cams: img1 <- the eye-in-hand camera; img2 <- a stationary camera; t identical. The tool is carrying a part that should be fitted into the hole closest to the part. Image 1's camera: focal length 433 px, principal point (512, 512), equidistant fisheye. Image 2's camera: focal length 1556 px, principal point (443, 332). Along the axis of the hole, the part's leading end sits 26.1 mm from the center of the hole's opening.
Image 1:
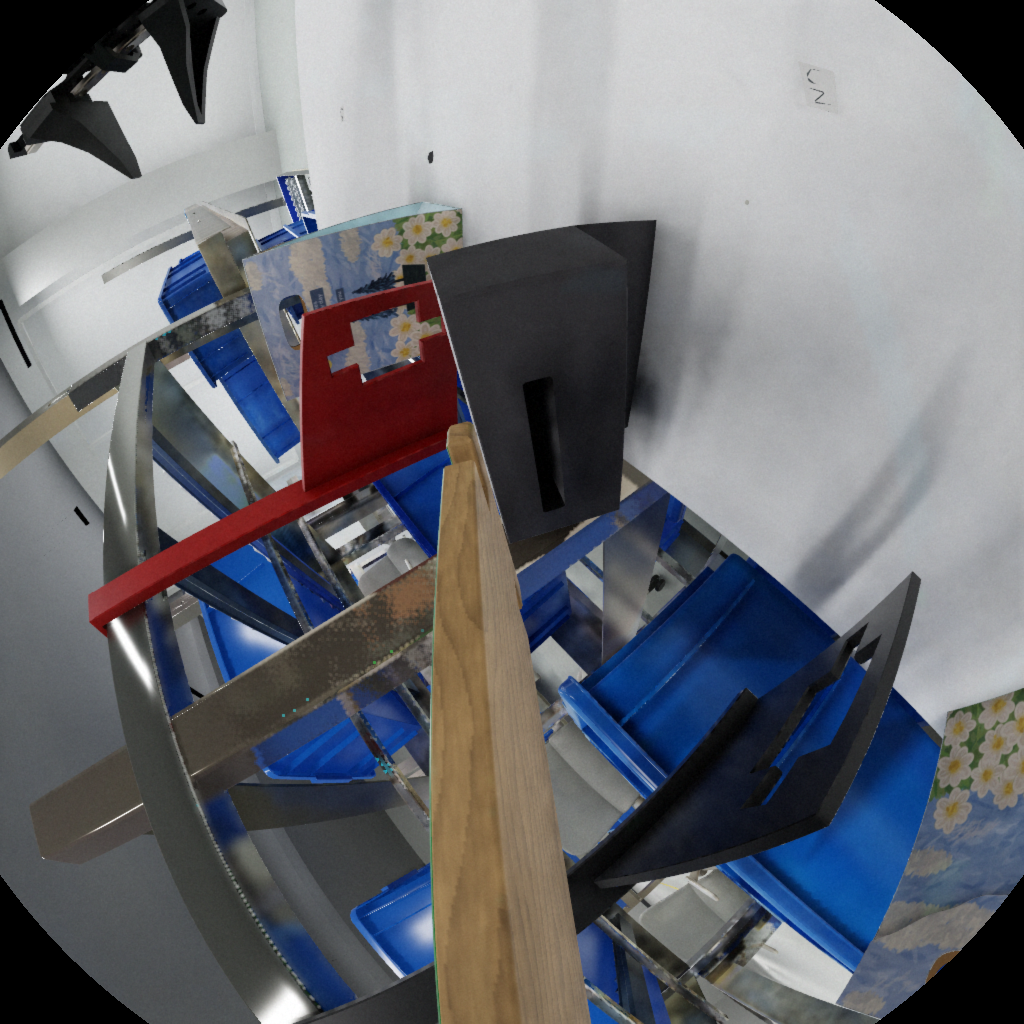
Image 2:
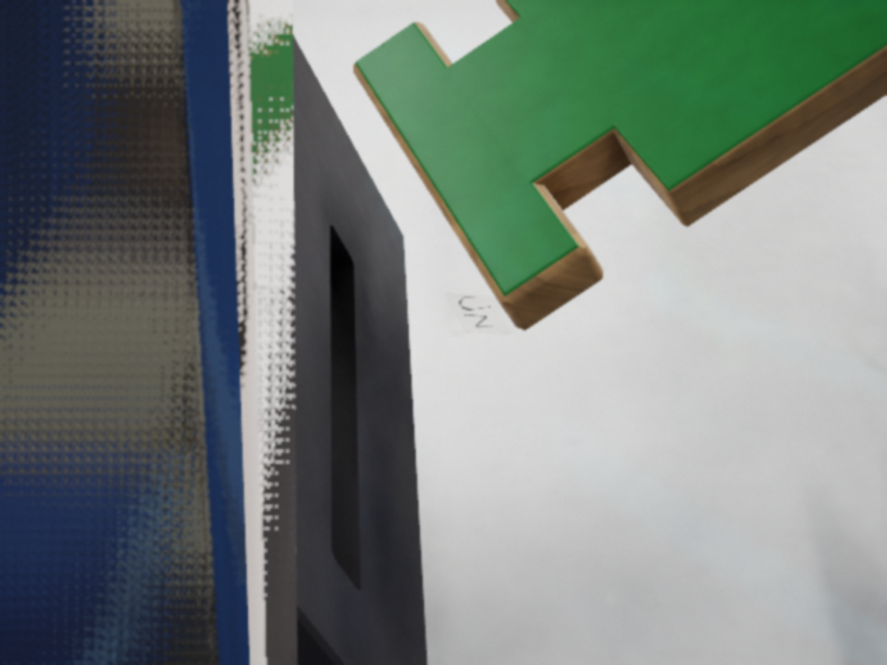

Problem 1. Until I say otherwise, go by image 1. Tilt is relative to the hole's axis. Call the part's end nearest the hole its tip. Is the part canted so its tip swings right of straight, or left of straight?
Right
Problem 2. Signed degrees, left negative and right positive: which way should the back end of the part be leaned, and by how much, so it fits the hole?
+4.1°
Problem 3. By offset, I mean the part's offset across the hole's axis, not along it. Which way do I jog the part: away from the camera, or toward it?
away
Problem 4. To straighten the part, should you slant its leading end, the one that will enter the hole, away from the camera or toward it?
toward
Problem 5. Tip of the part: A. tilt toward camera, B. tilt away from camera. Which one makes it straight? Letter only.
A
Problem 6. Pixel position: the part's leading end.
(487, 515)
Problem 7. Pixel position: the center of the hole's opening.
(547, 454)
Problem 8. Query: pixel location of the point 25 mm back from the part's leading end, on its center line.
(491, 563)
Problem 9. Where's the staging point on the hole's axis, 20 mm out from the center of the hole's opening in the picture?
(564, 490)
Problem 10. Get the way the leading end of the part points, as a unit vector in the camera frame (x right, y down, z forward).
[-0.10, -0.56, 0.82]
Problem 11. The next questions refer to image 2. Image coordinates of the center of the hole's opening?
(344, 391)
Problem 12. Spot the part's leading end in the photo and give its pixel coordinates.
(426, 187)
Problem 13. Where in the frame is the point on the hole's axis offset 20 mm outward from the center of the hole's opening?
(459, 356)
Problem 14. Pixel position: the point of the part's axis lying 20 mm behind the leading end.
(538, 111)
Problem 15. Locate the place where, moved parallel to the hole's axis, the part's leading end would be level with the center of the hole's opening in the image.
(267, 240)
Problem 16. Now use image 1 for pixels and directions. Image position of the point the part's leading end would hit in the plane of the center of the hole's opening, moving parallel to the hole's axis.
(472, 462)
